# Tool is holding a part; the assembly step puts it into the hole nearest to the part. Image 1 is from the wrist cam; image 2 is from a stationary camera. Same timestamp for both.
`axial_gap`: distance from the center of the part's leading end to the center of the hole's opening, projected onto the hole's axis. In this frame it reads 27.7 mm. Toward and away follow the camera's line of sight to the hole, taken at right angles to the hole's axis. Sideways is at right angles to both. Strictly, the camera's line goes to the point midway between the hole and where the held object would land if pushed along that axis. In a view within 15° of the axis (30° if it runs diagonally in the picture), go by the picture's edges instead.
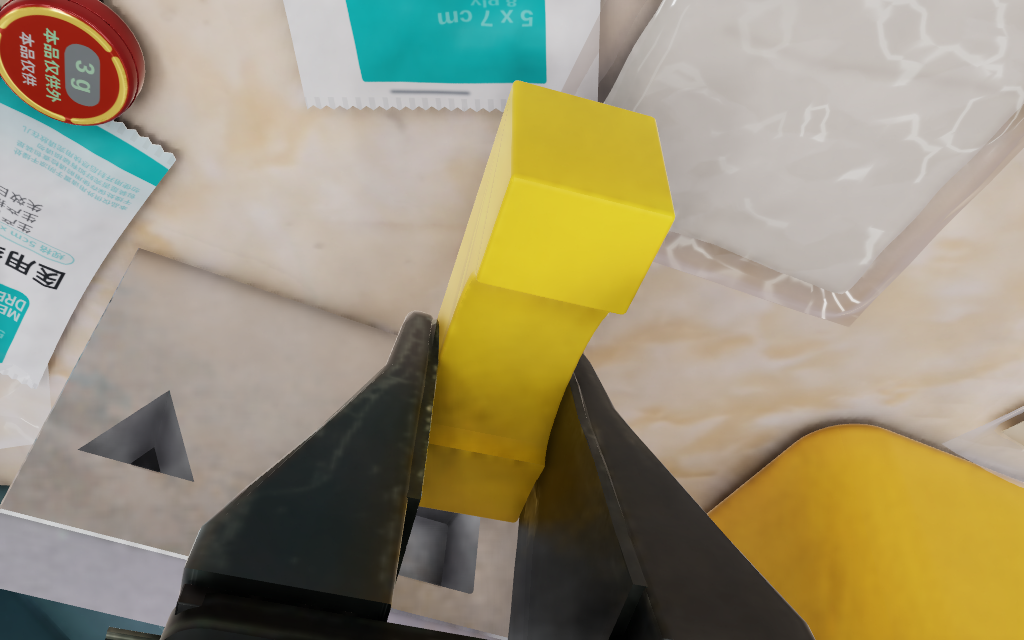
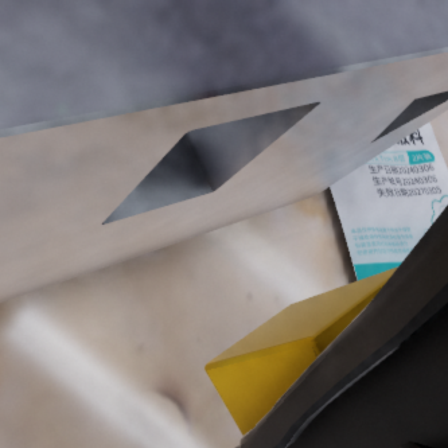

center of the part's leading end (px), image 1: (461, 459)
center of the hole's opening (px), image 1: (424, 518)
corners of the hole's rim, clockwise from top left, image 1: (378, 446), (484, 478), (473, 594), (355, 563)
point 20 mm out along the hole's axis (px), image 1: (457, 472)
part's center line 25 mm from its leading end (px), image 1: (494, 377)
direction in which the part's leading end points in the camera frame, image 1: [-0.28, 0.69, 0.66]
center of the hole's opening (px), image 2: (203, 167)
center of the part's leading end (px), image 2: (299, 317)
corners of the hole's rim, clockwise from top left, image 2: (187, 131), (323, 100), (214, 191), (100, 225)
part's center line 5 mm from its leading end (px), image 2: (315, 345)
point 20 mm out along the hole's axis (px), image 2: (259, 279)
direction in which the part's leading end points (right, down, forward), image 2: [-0.50, -0.86, 0.03]
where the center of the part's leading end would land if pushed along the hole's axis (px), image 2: (220, 158)
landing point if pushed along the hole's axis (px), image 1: (414, 524)
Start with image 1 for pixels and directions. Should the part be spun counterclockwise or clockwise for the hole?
Clockwise
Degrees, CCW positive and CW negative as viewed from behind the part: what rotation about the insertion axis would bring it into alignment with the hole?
-2°
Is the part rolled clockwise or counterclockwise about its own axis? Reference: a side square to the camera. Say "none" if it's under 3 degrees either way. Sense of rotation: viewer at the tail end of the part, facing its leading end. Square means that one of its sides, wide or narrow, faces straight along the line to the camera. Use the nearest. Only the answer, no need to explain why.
counterclockwise
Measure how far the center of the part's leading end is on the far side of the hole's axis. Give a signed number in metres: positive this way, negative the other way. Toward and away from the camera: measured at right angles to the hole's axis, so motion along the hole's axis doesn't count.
-0.0027
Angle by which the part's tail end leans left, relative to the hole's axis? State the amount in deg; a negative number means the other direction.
+8
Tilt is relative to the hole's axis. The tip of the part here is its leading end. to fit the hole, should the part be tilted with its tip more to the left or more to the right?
left
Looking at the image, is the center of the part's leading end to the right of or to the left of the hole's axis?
left
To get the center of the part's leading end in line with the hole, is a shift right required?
yes
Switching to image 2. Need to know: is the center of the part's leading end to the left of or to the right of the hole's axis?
right
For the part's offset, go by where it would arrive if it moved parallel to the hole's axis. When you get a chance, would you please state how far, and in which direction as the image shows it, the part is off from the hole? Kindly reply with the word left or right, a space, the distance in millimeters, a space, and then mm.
right 2.9 mm
